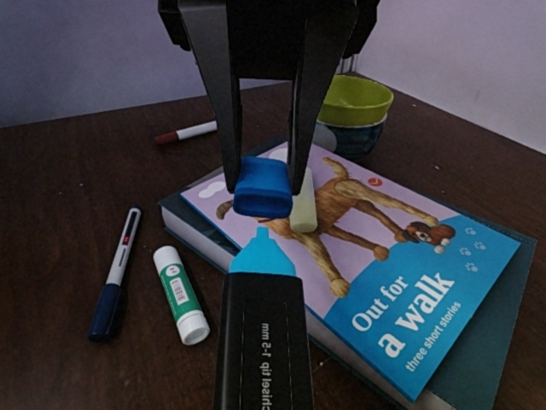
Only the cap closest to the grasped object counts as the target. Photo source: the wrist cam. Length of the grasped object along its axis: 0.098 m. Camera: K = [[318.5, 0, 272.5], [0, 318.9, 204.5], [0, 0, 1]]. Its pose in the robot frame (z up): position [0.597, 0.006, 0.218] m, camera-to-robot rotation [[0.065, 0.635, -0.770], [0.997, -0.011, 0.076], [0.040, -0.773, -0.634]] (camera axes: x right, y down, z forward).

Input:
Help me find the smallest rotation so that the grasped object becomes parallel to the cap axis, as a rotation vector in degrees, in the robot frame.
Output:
[0, -6, -1]
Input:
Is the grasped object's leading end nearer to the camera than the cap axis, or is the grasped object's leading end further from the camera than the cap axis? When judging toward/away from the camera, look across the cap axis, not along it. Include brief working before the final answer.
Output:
Leading end at [262, 227], cap at [262, 206]
Gap along the axis ≈ 17.6 mm
Pushed straight in, it lands at [262, 199]
Its miss has a component of 7.6 px nearer to the camera
Scale that way ≈ 1.72 px/mm
Offset = 7.6 / 1.72 = 4.4 mm
Final answer: nearer
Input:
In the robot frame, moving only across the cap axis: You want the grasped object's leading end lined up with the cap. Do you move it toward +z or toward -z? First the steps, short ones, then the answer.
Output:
Move to the right ≈ 0.1 mm, along [0.05, 1.00, 0.01]
Move further from the camera ≈ 4.4 mm, along [-0.02, 0.01, -1.00]
z: 0.1 × 0.01 + 4.4 × -1.0 = -4.4 mm
Final answer: -z
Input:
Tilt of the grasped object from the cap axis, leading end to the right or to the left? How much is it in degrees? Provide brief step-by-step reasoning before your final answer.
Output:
Leading end at [262, 227]
50 mm back along its center line: [262, 359]
If it were straight, that would be at [261, 352]
The difference has a component of 1.5 px to the right
At about 3.51 px/mm, that's 1.5 / 3.51 = 0.4 mm
Its tail end leans asin(0.4 / 50) = 0° that way
Final answer: 0°
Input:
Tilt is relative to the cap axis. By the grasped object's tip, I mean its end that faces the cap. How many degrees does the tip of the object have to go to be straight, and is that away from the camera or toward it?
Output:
6°, away from the camera
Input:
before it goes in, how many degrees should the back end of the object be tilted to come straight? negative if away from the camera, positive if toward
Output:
+6°
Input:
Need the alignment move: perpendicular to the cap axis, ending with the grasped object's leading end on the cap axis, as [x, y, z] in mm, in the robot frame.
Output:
[-0.1, 0.2, -4.4]
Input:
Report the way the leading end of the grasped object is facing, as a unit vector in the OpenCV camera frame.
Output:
[-0.03, -0.72, 0.69]
